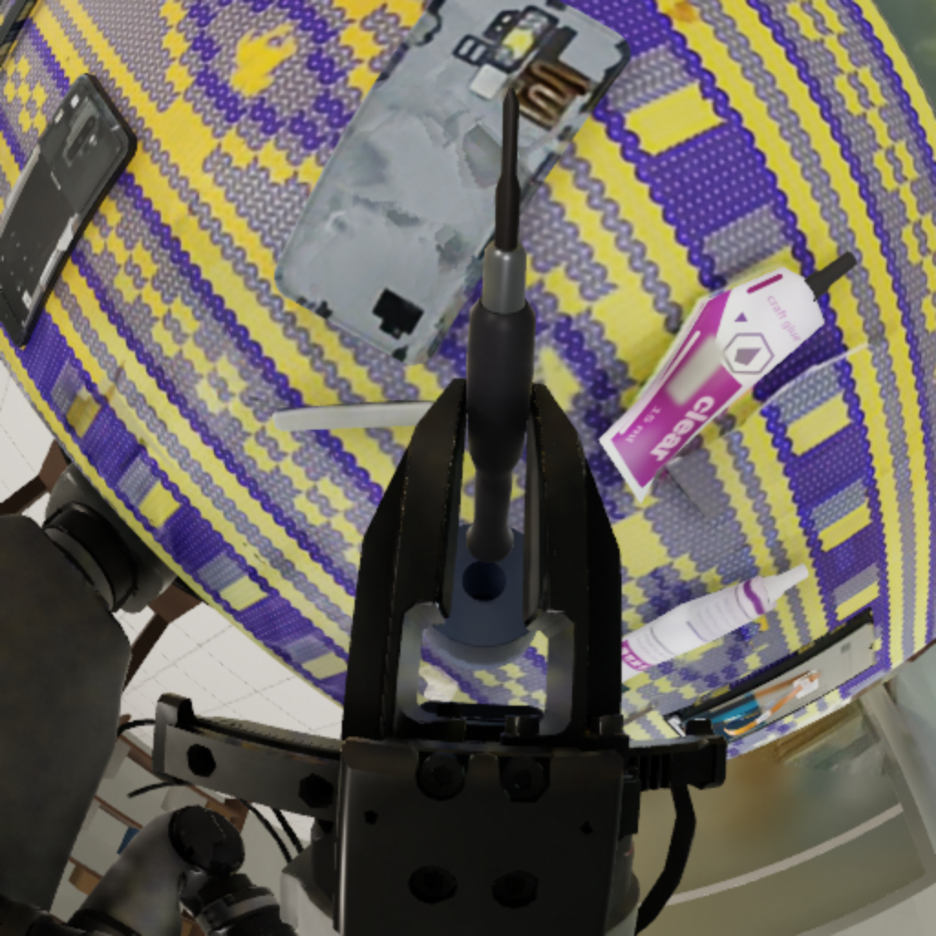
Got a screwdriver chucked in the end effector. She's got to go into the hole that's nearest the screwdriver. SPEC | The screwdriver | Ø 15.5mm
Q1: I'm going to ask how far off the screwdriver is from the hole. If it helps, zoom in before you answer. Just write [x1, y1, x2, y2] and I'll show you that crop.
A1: [430, 440, 670, 680]
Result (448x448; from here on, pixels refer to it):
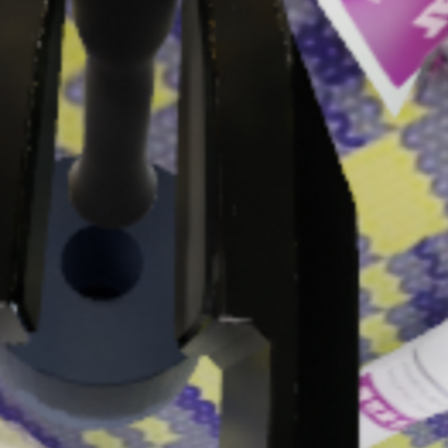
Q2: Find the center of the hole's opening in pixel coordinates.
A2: [102, 261]
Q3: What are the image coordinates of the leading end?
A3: [112, 191]
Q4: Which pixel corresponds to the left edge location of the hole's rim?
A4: [60, 257]
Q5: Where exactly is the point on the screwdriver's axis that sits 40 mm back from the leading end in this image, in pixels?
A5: [120, 55]
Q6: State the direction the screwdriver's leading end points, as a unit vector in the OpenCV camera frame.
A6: [0.01, 0.61, 0.79]
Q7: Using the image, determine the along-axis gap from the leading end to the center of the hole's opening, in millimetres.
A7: 21 mm
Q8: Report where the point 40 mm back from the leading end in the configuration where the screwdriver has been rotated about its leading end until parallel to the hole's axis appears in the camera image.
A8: [124, 55]
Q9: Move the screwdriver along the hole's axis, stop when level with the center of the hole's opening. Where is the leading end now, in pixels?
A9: [107, 241]
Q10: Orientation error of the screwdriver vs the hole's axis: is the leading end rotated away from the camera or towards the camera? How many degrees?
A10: Away, 0.2 degrees
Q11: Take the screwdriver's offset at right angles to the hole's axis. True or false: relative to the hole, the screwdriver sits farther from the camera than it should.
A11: True
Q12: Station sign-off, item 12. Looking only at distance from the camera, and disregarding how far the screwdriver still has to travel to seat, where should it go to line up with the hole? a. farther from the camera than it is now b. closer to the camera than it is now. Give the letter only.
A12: b
